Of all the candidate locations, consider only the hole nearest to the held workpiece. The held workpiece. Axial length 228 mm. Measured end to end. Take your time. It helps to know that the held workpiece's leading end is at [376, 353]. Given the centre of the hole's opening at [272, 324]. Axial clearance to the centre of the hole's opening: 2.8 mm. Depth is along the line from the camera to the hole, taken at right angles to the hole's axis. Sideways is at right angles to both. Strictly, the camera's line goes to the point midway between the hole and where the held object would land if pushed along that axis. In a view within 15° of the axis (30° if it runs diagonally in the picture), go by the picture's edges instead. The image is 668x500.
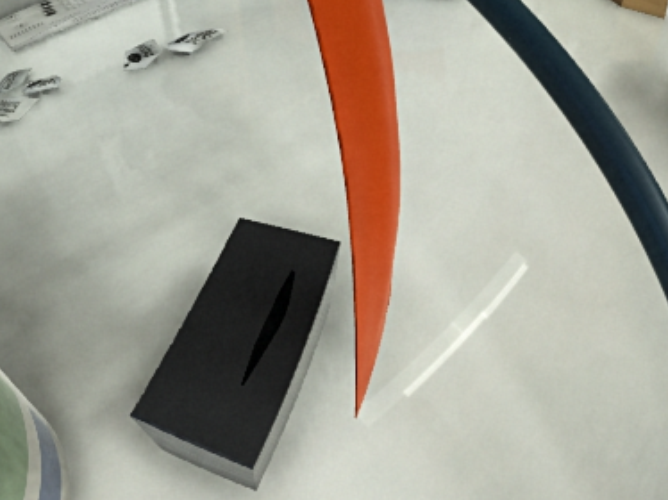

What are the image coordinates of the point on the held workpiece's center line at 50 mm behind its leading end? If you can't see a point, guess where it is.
[368, 92]
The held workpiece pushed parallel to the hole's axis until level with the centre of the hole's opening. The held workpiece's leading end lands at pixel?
[373, 359]
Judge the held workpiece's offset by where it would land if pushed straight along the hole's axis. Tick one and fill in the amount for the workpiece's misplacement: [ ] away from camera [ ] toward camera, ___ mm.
Toward camera, 3.4 mm
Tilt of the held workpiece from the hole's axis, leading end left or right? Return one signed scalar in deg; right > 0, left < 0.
10
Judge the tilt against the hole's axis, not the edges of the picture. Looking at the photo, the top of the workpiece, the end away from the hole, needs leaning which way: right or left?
right
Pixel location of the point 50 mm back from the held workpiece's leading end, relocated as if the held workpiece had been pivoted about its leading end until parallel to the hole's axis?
[457, 100]
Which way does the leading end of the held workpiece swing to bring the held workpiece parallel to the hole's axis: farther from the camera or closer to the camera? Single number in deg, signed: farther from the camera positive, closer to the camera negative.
1
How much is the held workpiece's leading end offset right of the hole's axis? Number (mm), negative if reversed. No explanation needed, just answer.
20.3
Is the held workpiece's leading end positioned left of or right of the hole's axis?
right
